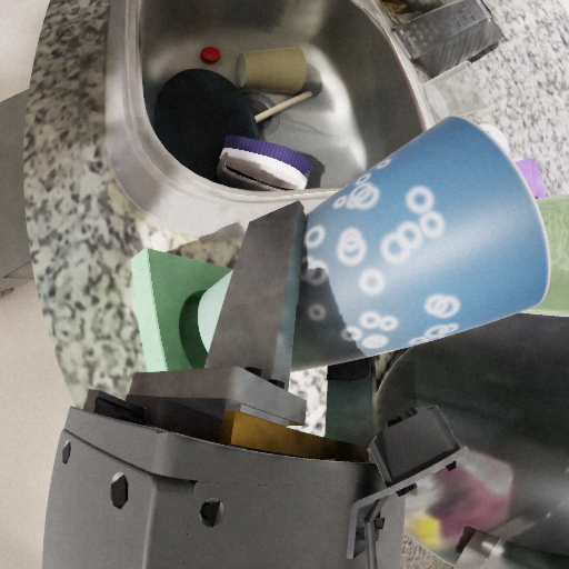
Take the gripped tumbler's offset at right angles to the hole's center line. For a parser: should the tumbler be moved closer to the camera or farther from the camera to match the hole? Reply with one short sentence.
It should be moved closer to the camera.

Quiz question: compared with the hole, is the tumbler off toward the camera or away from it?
Away from it

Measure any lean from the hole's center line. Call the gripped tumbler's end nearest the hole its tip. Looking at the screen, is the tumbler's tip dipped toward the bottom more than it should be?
Yes

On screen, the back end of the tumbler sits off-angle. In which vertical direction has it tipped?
Up
